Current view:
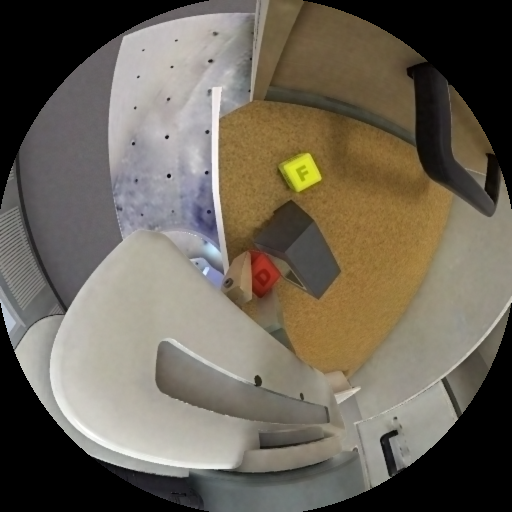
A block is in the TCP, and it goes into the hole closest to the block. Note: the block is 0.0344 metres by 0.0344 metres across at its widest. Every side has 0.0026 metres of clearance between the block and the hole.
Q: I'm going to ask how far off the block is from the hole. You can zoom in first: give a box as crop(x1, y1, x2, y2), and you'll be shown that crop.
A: crop(230, 220, 330, 320)
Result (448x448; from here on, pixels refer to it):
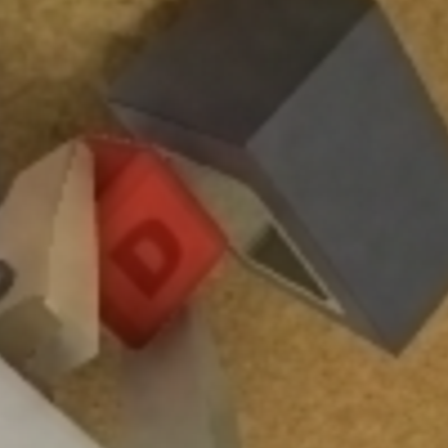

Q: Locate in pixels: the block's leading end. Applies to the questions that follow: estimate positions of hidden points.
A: (159, 184)

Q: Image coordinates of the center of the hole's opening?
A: (245, 227)

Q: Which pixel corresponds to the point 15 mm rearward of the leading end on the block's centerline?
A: (117, 230)

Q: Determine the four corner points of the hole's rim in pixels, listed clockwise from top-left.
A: (159, 152), (248, 192), (334, 306), (242, 254)

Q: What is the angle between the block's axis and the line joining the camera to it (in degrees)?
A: 74.6°

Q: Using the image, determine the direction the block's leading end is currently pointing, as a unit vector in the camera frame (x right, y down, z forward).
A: [0.66, -0.71, 0.25]

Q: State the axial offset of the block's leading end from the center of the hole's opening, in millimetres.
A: 6.4 mm

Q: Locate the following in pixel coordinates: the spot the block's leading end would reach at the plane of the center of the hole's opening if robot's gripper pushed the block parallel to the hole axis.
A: (178, 164)

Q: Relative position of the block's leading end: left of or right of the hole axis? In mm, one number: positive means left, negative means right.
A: 21.7

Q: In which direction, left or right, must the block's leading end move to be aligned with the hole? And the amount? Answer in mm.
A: right, 21.7 mm

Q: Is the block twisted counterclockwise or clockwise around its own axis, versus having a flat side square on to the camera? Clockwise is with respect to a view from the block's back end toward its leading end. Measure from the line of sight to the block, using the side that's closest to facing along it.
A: clockwise

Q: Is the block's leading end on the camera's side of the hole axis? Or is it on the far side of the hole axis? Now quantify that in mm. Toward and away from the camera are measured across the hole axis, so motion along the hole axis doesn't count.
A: Unclear from this view: somewhere between 13.0 mm to the camera's side and 8.0 mm to the far side. A closer look or another angle would help.

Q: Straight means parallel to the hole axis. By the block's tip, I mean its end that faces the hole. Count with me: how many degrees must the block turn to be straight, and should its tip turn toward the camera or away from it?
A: 5.4 degrees, toward the camera.

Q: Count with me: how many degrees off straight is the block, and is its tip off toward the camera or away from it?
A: 5.4 degrees, away from the camera.
